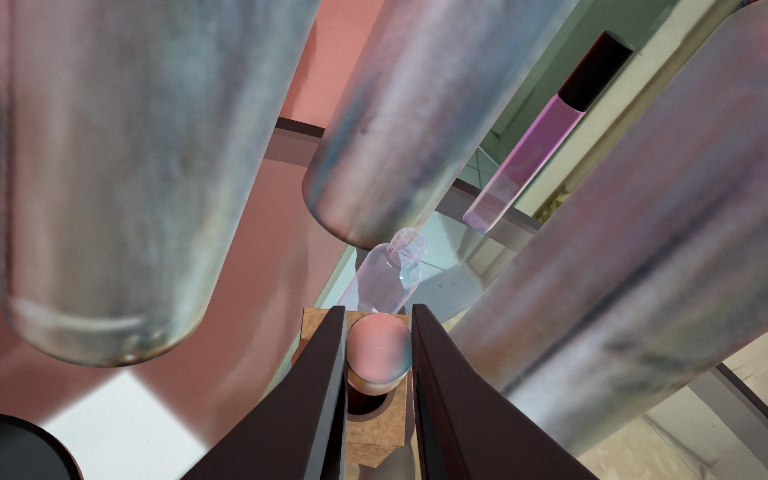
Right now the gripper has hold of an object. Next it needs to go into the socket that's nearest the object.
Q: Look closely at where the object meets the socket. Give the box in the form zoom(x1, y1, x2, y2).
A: zoom(270, 290, 440, 460)
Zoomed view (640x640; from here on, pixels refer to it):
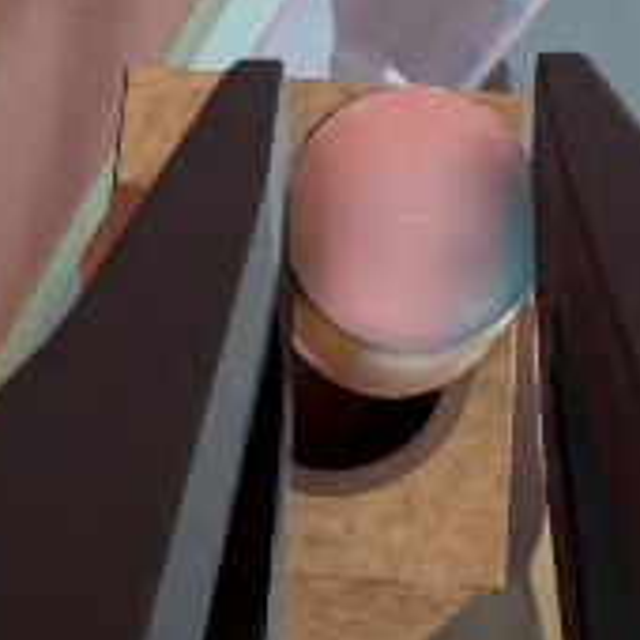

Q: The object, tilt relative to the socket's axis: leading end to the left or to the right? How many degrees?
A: Left, 2°

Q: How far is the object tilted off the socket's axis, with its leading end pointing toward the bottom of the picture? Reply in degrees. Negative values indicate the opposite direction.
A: 1

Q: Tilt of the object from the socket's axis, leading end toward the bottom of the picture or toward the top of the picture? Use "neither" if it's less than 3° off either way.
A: neither

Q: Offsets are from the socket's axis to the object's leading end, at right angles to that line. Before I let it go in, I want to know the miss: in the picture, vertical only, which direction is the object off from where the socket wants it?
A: Up

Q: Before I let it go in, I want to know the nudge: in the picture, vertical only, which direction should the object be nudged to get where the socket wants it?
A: Down

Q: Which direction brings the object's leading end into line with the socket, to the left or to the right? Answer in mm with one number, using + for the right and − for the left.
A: -4
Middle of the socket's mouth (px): (333, 345)
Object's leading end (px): (391, 276)
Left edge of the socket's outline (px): (213, 344)
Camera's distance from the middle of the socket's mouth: 16.5 cm
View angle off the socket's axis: 7°

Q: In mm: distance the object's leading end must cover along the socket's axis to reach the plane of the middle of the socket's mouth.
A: Hard to tell when looking along the axis: about 5 to 23 mm. A side view would help.
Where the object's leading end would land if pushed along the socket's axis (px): (382, 310)
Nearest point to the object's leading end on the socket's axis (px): (336, 315)
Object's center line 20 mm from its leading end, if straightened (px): (404, 228)
